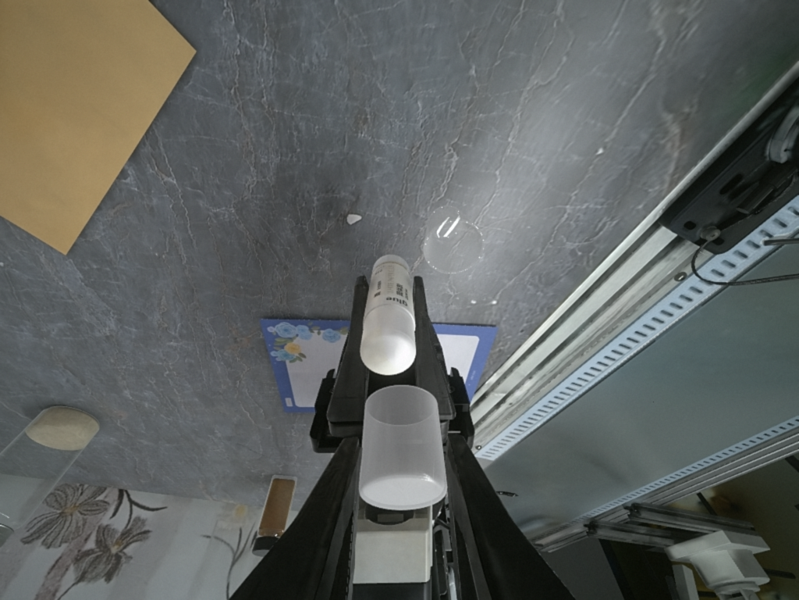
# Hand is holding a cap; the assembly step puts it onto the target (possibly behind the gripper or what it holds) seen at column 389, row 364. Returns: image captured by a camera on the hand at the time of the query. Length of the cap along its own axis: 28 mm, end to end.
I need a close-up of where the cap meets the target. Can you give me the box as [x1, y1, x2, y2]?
[280, 300, 520, 540]
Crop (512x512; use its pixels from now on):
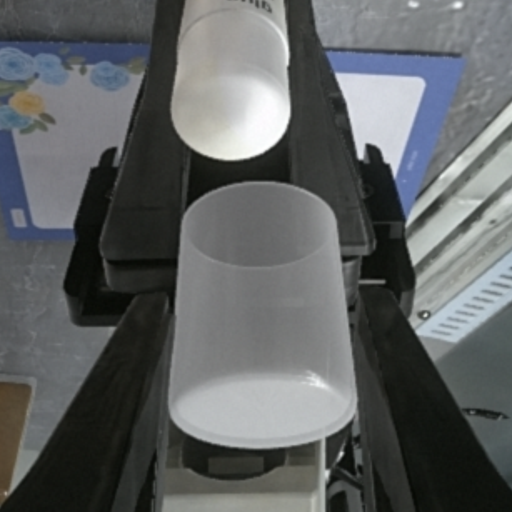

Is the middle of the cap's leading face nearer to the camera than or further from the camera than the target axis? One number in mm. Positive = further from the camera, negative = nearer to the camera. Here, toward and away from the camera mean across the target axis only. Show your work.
Leading end at [259, 228], target at [233, 137]
Gap along the axis ≈ 20.9 mm
Pushed straight on, it lands at [256, 130]
Its miss has a component of 6.3 px nearer to the camera
Scale that way ≈ 3.47 px/mm
Offset = 6.3 / 3.47 = 1.8 mm
=> -1.8
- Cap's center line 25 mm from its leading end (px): [262, 393]
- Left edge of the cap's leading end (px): [181, 229]
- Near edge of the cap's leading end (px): [259, 180]
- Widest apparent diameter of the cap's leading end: 154 px
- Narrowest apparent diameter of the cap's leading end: 88 px
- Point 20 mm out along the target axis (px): [232, 229]
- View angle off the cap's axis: 58 deg
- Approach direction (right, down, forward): [-0.02, -0.62, 0.79]
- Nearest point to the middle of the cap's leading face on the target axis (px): [232, 234]
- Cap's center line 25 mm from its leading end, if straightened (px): [263, 392]
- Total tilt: 0 deg
